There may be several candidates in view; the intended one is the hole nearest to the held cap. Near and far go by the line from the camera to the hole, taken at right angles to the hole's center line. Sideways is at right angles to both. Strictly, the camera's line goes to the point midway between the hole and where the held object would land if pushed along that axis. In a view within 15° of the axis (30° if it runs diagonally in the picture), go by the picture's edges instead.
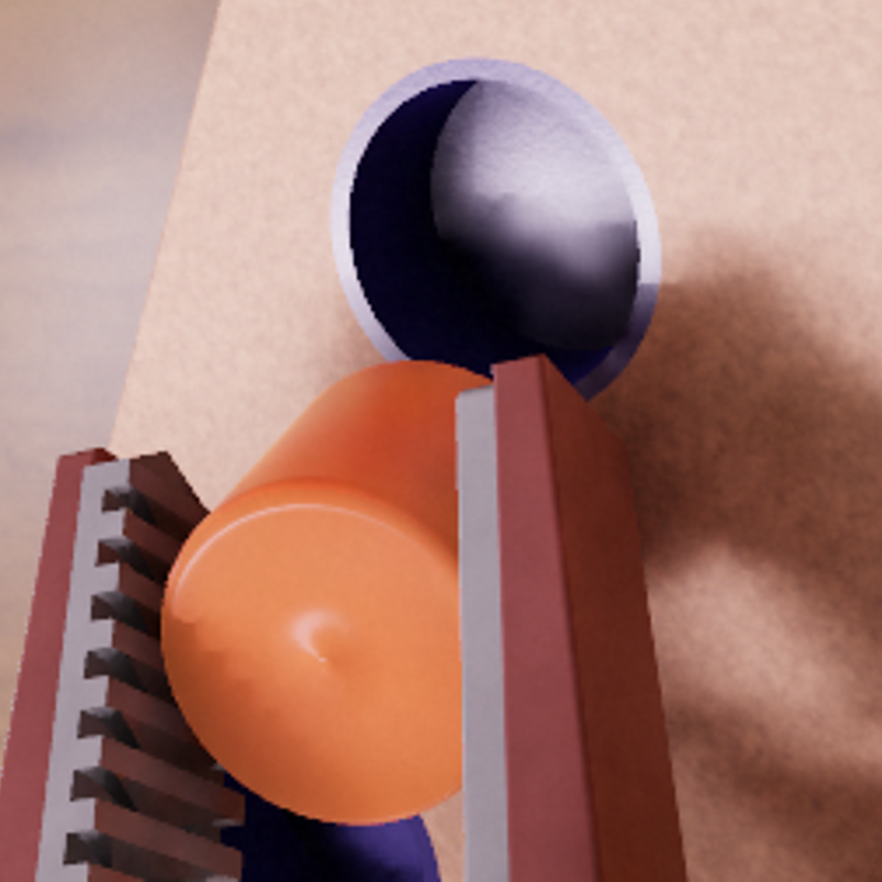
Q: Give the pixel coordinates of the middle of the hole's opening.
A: (488, 241)
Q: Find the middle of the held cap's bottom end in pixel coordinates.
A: (427, 513)
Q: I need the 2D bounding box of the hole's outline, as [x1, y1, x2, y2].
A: [348, 79, 639, 400]
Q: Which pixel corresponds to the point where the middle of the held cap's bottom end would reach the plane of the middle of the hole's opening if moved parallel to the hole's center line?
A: (456, 491)
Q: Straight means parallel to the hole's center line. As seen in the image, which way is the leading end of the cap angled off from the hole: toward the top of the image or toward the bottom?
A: top
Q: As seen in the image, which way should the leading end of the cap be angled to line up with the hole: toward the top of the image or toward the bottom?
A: bottom
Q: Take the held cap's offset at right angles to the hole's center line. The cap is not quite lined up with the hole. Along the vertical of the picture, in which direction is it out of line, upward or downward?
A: Downward
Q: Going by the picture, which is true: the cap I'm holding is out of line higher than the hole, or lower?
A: lower
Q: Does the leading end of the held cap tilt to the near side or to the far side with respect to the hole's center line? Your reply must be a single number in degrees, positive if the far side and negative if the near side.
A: 9.2
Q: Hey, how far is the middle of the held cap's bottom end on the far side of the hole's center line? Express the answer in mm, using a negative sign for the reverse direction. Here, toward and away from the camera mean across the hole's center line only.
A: 16.1
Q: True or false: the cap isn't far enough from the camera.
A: False
